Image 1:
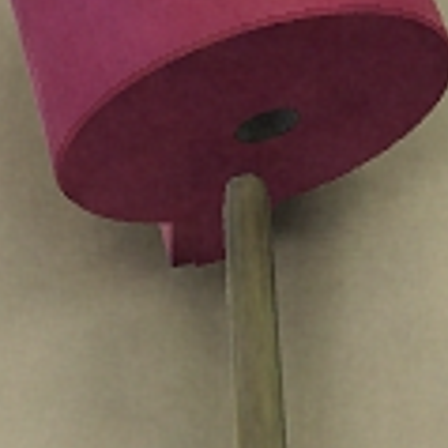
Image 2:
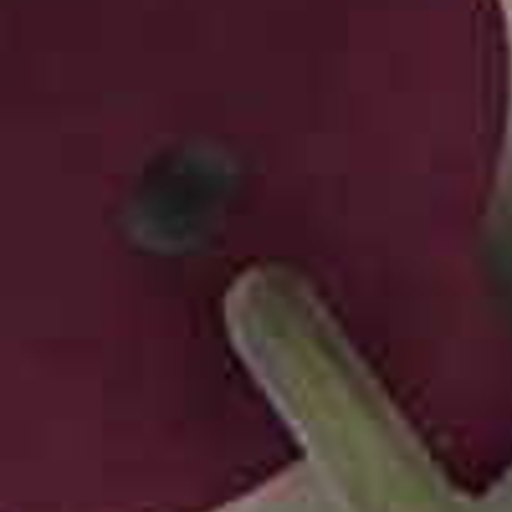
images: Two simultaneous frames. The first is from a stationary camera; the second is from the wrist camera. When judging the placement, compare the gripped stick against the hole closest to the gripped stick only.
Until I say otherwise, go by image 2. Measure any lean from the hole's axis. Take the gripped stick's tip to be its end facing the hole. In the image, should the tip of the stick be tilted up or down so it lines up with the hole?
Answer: down

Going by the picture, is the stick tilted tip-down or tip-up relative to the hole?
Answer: tip-up

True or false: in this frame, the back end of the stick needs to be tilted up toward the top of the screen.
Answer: True

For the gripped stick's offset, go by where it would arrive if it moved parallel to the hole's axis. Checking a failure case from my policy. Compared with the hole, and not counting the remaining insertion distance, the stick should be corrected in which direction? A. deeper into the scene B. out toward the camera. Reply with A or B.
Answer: B

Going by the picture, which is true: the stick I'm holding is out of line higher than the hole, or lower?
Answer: lower

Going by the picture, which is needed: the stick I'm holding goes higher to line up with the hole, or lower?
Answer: higher

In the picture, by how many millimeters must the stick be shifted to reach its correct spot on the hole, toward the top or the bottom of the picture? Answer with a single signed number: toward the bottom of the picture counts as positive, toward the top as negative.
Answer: -1.9 mm

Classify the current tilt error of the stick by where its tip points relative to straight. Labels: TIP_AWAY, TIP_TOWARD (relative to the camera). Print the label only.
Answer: TIP_TOWARD
